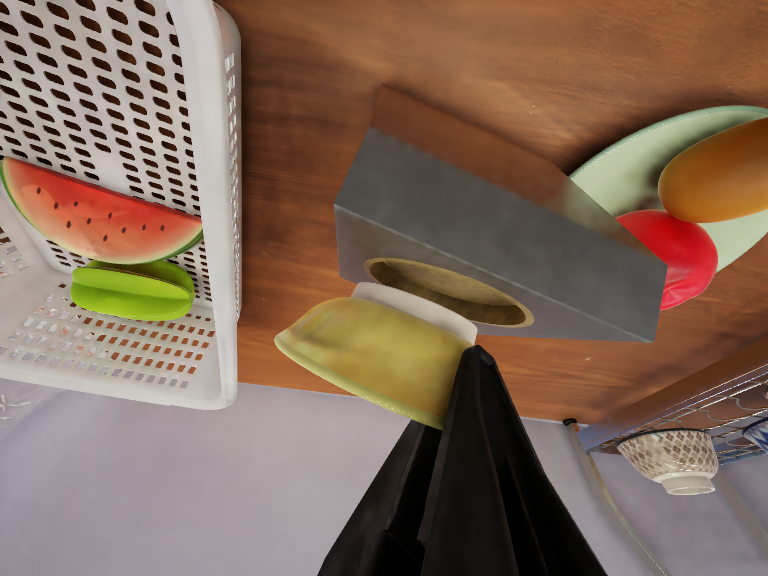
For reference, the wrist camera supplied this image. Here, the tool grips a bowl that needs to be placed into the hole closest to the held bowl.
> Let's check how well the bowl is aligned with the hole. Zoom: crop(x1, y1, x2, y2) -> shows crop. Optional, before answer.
crop(290, 140, 600, 450)
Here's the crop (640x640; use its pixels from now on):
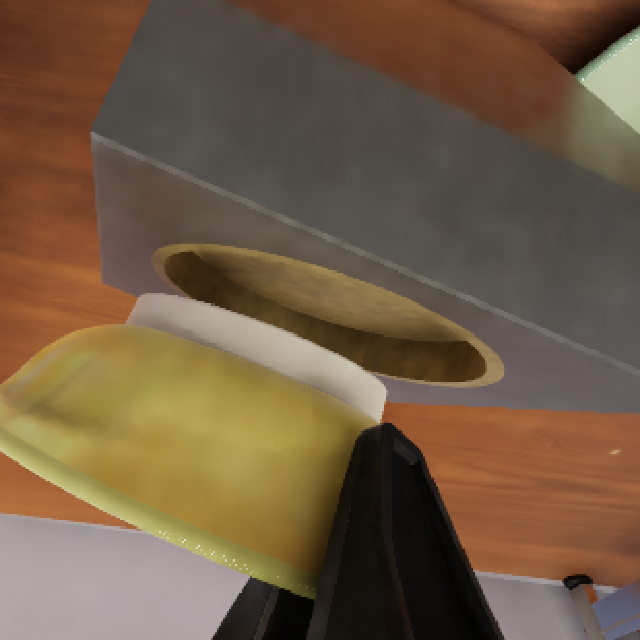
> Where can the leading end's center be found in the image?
(258, 346)
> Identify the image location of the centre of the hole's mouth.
(312, 323)
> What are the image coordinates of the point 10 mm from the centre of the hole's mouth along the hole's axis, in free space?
(300, 356)
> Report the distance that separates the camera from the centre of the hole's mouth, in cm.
16.0 cm
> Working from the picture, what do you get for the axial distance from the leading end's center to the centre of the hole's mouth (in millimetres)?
12.2
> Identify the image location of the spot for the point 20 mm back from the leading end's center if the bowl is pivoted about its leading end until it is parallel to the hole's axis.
(232, 417)
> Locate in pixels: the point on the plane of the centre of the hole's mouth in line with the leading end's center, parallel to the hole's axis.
(273, 304)
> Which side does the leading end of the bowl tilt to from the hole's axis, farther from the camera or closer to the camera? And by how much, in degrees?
1° closer
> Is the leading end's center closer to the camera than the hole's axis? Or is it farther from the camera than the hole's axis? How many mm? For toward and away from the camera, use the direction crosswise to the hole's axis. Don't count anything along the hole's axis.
Can't tell exactly from this view: probably between 9.0 mm closer and 2.0 mm farther. I'd look again from closer, or from another side.
